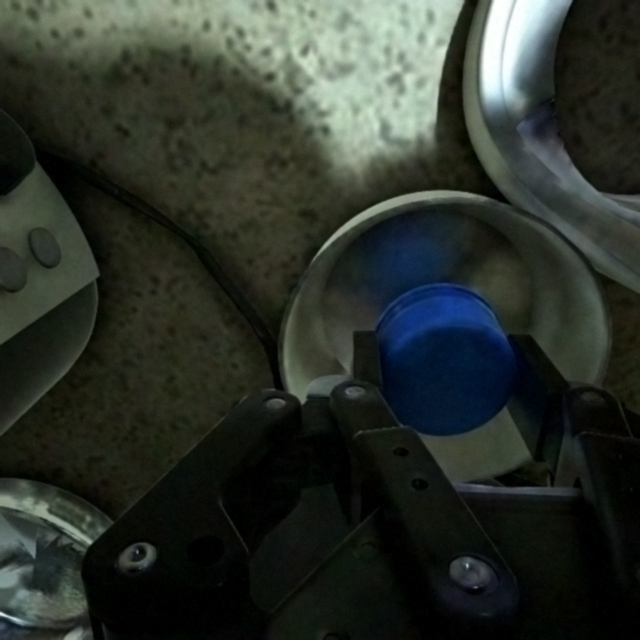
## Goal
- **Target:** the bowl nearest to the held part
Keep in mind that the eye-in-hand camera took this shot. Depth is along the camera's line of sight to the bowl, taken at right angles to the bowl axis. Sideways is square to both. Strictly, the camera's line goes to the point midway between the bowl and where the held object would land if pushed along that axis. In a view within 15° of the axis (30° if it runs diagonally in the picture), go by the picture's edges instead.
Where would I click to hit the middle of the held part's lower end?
[435, 341]
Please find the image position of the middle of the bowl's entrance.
[440, 361]
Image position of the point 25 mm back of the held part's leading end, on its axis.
[447, 381]
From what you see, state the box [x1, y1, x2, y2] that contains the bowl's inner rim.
[284, 204, 606, 484]
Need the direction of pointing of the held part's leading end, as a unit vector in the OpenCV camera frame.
[0.06, -0.43, 0.90]
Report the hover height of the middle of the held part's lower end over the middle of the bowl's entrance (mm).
1.8 mm
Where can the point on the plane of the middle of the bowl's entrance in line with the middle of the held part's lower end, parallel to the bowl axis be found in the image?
[434, 339]
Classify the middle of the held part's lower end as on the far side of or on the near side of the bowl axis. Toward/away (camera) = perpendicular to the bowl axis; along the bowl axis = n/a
Near side
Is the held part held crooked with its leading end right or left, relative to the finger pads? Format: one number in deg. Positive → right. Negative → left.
1
